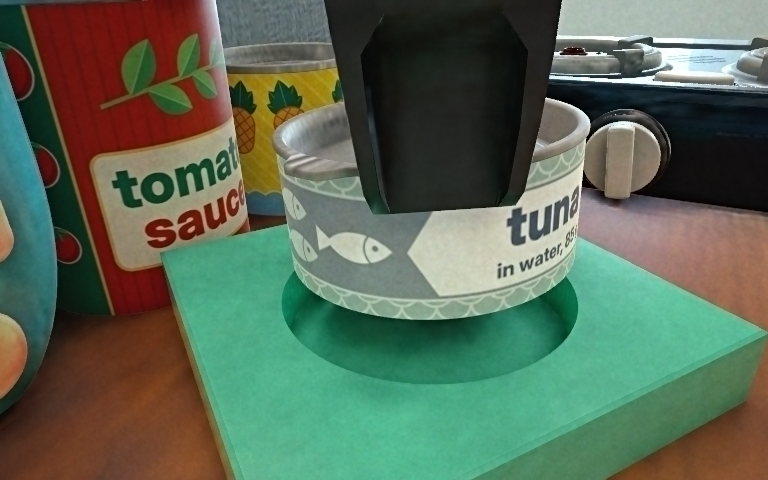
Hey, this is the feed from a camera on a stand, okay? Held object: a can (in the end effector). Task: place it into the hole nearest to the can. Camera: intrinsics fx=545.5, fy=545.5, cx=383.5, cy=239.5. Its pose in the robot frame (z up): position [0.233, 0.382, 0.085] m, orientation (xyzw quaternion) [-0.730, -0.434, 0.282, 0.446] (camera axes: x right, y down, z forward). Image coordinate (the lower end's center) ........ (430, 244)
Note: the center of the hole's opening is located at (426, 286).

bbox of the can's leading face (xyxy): [294, 195, 574, 321]
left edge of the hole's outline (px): (285, 283)
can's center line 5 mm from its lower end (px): (429, 225)
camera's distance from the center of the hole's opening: 12.8 cm
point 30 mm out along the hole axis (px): (428, 163)
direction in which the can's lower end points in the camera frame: [0.07, 0.90, 0.43]
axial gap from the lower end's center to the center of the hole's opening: 7.5 mm
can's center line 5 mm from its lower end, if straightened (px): (430, 225)
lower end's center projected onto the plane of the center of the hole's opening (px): (430, 271)

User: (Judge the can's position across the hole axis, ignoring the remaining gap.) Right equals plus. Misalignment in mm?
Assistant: 0.7 mm

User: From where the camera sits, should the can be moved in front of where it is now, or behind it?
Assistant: in front

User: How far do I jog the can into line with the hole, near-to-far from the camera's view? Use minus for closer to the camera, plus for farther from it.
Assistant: -7.3 mm

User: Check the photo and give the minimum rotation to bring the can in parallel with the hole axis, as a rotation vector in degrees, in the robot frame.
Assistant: [-2, 2, 0]

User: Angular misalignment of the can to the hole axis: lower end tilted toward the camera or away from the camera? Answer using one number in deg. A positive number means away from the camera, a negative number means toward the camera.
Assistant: -1

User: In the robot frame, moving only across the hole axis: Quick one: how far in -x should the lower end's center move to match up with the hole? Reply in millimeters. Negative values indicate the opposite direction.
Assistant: -5.8

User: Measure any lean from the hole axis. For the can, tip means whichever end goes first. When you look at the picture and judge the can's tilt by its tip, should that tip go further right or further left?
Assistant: The tip should go further left.

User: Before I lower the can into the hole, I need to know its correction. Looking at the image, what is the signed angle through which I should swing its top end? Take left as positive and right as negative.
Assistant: -2°

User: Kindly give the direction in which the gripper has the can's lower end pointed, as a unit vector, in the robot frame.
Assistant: [0.03, 0.03, -1.00]

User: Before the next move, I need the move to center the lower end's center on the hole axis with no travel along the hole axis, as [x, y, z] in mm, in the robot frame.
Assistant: [5.8, -4.5, 0.0]
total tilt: 3 degrees
